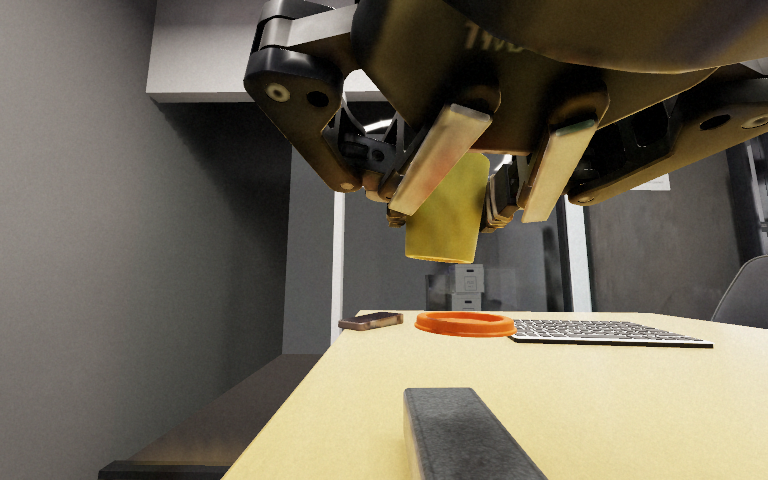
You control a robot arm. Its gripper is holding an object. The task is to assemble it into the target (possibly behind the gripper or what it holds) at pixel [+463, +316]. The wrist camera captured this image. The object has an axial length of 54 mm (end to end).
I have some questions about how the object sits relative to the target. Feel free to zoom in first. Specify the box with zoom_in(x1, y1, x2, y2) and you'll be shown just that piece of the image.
zoom_in(320, 130, 530, 340)
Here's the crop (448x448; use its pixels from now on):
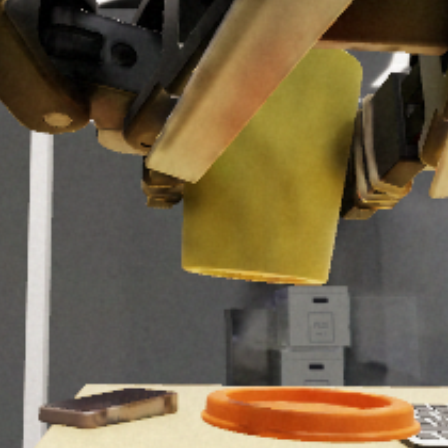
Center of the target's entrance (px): (306, 397)
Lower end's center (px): (252, 276)
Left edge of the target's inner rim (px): (226, 395)
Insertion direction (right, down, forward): [-0.01, 0.99, -0.12]
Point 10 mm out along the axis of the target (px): (305, 357)
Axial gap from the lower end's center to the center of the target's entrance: 30.0 mm
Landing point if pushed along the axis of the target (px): (254, 398)
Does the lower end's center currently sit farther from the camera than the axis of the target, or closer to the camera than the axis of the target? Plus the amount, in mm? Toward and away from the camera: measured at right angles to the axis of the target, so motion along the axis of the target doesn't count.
Can't tell exactly from this view: somewhere between 9.0 mm closer and 7.0 mm farther. A closer look or another angle would help.
